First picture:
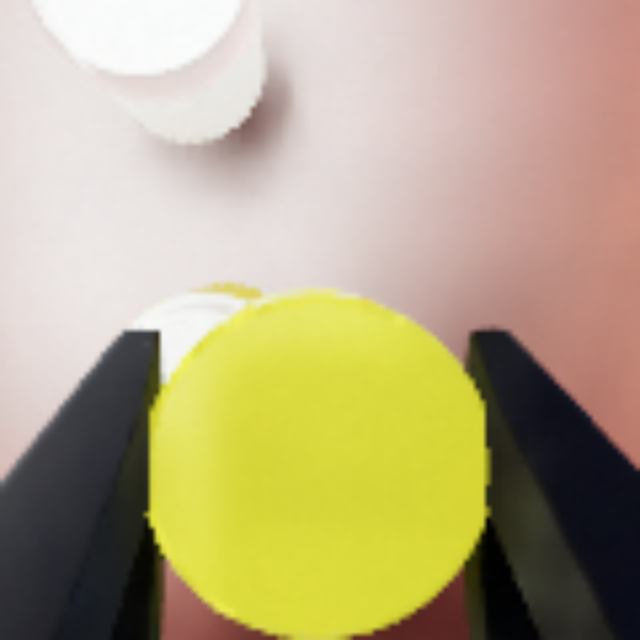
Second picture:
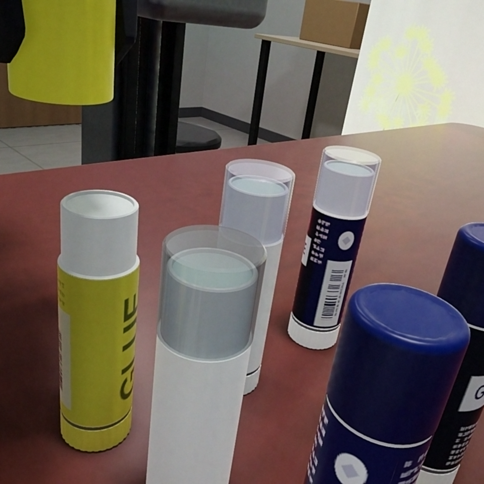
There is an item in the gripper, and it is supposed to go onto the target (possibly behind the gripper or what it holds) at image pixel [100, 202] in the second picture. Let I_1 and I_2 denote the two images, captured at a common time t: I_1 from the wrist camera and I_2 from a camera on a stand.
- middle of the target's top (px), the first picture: (197, 411)
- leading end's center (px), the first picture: (311, 431)
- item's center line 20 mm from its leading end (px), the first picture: (317, 462)
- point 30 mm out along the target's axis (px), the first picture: (178, 446)
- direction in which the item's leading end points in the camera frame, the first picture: [0.01, 0.17, 0.99]
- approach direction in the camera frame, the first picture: [0.01, 0.16, 0.99]
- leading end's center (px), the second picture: (62, 93)
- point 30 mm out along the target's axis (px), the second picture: (101, 100)
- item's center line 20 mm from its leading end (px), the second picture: (61, 8)
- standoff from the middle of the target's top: 32.0 mm
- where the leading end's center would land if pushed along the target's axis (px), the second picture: (64, 210)
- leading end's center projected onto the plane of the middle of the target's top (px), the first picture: (305, 396)
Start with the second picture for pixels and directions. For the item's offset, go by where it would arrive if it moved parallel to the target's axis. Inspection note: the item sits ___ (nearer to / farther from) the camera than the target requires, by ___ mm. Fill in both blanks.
Nearer to, 6.3 mm
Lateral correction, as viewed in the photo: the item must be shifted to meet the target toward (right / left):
Right
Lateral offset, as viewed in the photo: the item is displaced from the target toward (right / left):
Left
